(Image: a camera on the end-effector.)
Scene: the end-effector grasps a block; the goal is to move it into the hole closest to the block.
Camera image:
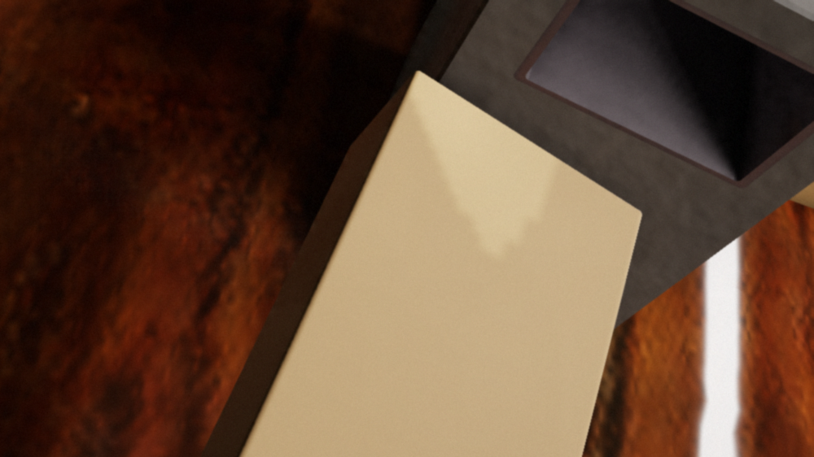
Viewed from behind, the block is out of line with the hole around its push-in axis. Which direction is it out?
Clockwise
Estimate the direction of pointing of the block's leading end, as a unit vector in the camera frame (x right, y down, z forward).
[0.33, -0.78, 0.53]
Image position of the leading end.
(491, 177)
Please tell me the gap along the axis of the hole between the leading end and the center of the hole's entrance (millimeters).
17.4 mm
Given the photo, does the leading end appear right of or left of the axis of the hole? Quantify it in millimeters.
left, 15.5 mm
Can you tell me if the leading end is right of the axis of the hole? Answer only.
no
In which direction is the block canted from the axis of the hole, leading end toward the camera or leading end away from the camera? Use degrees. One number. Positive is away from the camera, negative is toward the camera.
-1
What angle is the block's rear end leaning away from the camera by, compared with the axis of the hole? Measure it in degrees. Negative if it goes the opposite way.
1
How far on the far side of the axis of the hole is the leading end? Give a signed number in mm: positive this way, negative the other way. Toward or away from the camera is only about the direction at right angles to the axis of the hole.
-0.5
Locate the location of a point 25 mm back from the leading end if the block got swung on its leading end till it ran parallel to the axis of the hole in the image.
(421, 412)
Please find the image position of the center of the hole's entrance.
(677, 84)
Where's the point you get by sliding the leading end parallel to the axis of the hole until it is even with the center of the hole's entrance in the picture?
(529, 52)
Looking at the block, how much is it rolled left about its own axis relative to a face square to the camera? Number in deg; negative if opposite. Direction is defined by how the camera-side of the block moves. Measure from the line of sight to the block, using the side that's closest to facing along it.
-19
